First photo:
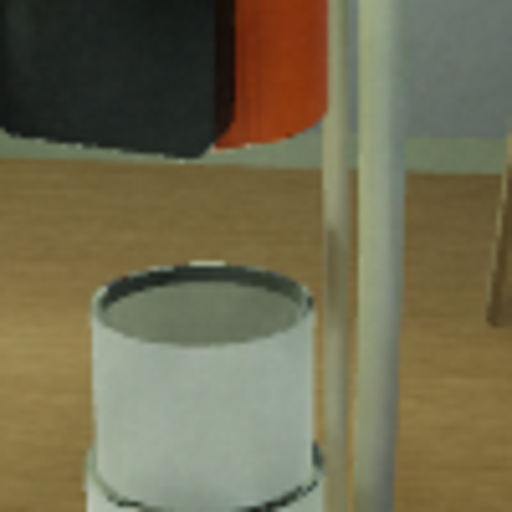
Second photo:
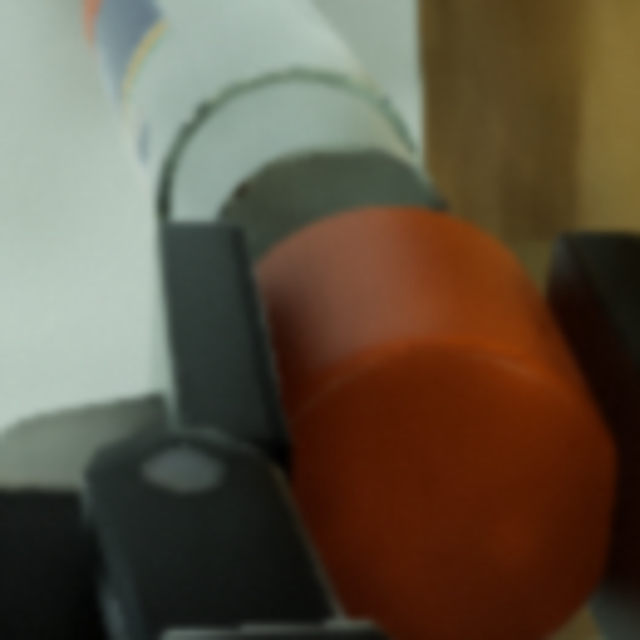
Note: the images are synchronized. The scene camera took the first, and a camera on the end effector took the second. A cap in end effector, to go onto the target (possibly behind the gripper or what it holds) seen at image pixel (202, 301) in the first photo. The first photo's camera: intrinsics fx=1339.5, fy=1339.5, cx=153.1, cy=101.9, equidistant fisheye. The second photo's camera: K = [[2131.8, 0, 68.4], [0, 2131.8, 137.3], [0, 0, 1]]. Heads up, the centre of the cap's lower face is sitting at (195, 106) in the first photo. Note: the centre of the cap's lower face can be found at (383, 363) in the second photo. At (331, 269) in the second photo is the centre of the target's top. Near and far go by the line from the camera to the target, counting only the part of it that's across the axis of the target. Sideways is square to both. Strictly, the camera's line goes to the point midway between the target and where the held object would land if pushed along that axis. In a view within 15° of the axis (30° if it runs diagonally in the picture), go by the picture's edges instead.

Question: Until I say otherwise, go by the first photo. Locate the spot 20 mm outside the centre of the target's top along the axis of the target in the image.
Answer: (199, 120)
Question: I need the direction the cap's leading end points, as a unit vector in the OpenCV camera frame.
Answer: [0.03, 0.95, 0.32]
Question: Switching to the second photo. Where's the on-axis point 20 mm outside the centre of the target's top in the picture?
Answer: (381, 358)
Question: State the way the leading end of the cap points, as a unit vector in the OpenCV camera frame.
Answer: [0.00, -0.33, 0.94]
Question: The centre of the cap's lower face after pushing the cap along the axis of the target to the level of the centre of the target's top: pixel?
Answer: (328, 266)
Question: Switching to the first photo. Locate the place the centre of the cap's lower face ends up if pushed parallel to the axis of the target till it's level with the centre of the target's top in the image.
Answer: (199, 302)
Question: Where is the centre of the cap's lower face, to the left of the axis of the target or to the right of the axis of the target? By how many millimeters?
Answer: Left, 0.3 mm
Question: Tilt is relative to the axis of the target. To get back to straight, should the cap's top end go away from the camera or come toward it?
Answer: Away
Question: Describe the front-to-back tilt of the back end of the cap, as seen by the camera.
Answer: Leaning toward the camera
